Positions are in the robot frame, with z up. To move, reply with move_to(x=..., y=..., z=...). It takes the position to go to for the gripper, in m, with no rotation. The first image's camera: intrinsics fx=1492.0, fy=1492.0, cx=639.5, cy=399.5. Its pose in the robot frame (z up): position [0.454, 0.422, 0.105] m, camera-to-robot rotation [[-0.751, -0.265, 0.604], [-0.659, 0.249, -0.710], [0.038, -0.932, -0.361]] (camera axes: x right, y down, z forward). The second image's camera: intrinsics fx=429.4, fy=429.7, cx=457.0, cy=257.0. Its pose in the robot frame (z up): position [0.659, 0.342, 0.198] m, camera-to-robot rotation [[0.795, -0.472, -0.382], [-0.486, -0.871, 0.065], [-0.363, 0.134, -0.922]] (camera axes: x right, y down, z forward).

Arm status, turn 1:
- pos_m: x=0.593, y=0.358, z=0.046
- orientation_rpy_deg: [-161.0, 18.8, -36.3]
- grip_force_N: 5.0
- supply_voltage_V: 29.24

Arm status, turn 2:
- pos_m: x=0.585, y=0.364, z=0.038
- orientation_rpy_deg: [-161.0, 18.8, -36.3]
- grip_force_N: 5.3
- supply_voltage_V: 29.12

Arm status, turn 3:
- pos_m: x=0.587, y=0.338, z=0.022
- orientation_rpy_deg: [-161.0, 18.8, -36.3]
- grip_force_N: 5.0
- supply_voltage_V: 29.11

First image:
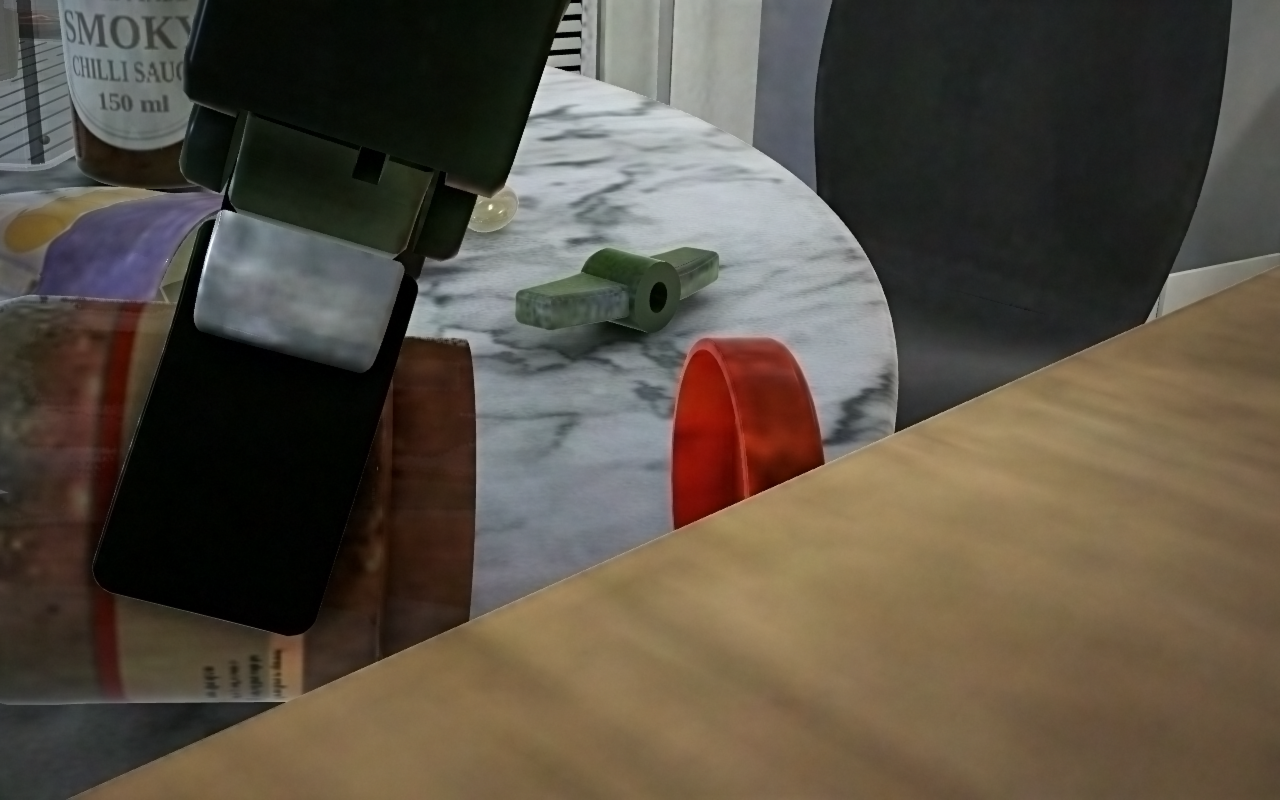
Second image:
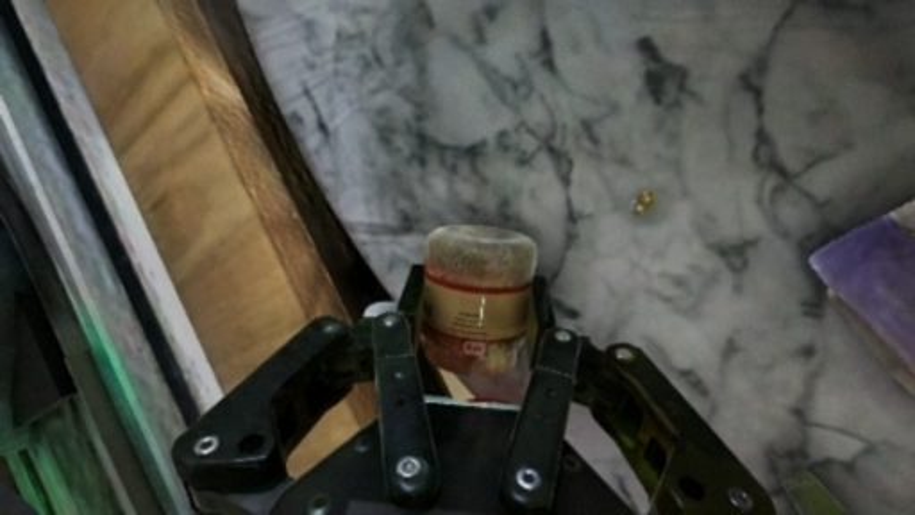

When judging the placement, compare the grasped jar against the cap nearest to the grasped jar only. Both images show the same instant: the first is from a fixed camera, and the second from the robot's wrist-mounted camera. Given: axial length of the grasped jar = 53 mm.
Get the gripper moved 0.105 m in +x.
move_to(x=0.692, y=0.338, z=0.022)
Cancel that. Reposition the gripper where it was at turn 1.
move_to(x=0.593, y=0.358, z=0.046)
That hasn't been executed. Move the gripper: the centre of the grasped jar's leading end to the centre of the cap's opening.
move_to(x=0.577, y=0.304, z=0.015)
